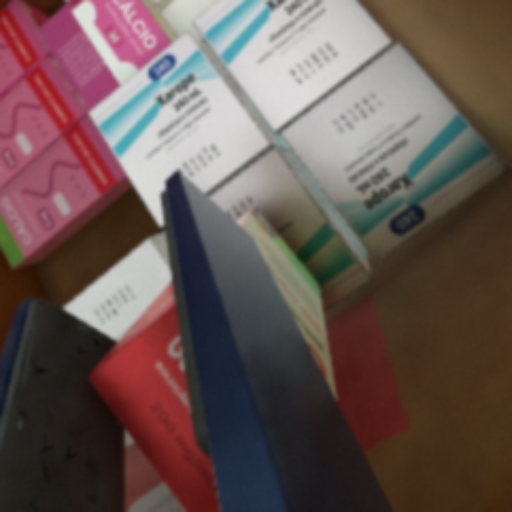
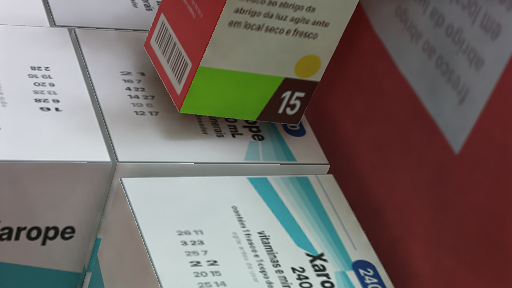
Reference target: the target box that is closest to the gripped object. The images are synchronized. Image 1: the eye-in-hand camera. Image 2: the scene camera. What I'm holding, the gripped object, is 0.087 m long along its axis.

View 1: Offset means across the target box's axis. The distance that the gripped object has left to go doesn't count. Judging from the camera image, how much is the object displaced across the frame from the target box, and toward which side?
1.4 mm toward the left
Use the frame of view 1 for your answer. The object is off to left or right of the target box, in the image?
Left
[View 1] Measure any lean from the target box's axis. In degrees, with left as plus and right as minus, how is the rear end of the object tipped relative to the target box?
-7°
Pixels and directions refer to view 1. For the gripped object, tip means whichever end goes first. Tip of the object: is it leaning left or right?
Left.
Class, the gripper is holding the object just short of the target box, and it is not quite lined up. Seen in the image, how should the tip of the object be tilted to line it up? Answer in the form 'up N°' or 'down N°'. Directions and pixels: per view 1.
down 4°
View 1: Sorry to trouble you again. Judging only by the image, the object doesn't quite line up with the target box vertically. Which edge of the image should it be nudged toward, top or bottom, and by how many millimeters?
Top, 5.4 mm
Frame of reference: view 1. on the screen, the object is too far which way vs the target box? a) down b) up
a
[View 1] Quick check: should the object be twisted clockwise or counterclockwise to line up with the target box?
clockwise
